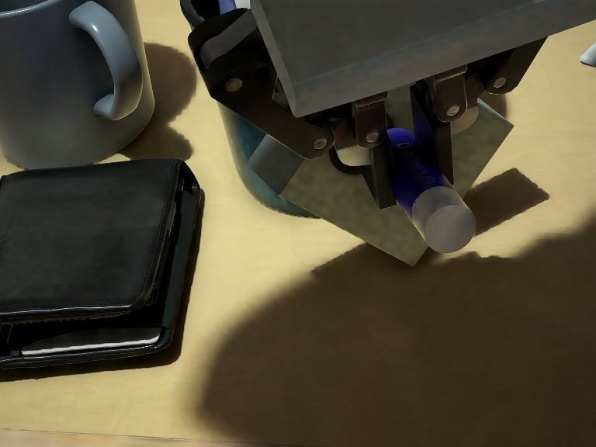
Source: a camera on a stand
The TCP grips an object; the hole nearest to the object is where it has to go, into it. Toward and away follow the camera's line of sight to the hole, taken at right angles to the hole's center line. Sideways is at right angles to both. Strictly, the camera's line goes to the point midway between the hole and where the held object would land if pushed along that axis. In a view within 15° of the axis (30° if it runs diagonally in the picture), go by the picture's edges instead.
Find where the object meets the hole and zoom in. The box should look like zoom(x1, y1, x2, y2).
zoom(270, 110, 520, 360)
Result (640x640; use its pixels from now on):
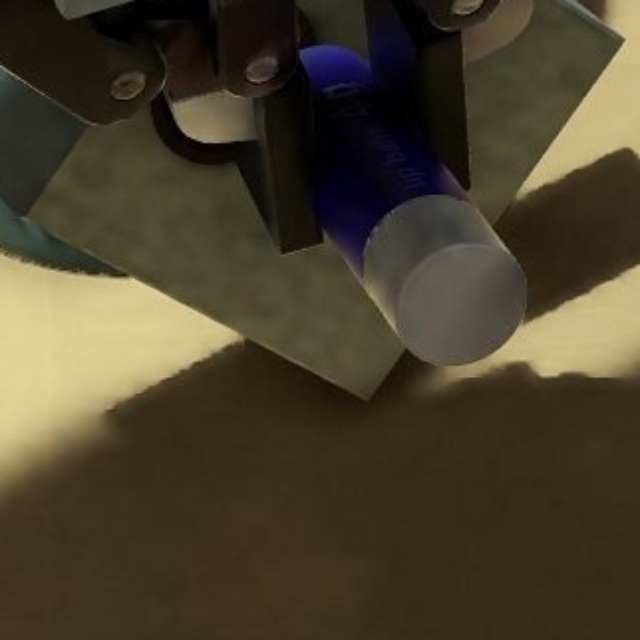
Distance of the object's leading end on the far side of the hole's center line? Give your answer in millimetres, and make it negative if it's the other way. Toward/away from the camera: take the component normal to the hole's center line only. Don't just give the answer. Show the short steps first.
Leading end at (316, 103), hole at (234, 78)
Gap along the axis ≈ 6.1 mm
Pushed straight in, it lands at (295, 85)
Its miss has a component of 49.9 px away from the camera
Scale that way ≈ 5.13 px/mm
Offset = 49.9 / 5.13 = 9.7 mm
Final answer: 9.7
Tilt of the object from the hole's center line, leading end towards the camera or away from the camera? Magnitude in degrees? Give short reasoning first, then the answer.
Leading end at (316, 103)
50 mm back along its center line: (422, 251)
If it were straight, that would be at (499, 263)
The difference has a component of 57.5 px towards the camera
At about 5.2 px/mm, that's 57.5 / 5.2 = 11.1 mm
Its back end leans asin(11.1 / 50) = 13° that way, so its leading end points away from the camera
Final answer: Away, 13°
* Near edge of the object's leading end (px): (274, 64)
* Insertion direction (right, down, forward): [-0.47, -0.47, 0.75]
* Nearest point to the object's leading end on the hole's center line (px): (255, 97)
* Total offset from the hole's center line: 11.0 mm
